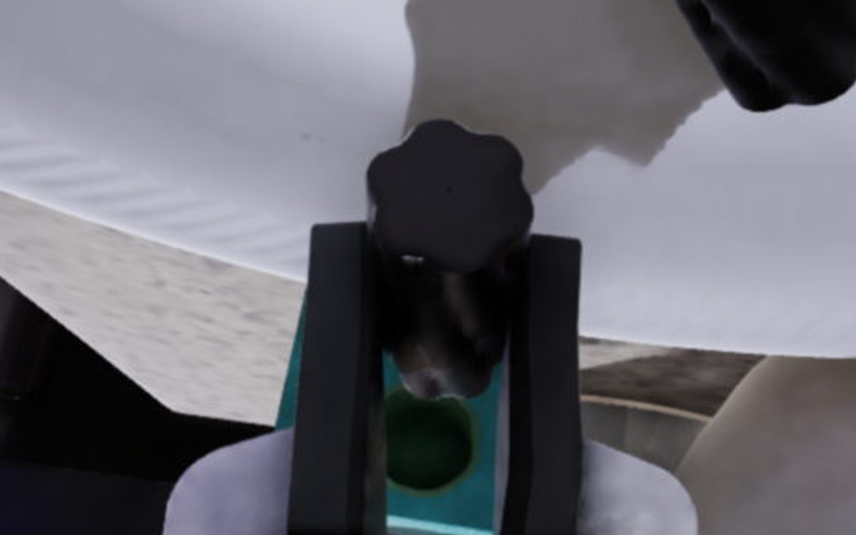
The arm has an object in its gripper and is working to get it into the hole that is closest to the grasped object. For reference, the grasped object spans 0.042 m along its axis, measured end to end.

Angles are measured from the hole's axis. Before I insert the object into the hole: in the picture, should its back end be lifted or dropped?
Dropped

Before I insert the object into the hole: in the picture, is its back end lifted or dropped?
Lifted

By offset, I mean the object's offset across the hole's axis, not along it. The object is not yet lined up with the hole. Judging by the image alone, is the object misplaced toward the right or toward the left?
Toward the right

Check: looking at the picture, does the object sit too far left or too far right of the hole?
Too far right

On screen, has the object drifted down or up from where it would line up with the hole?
Up
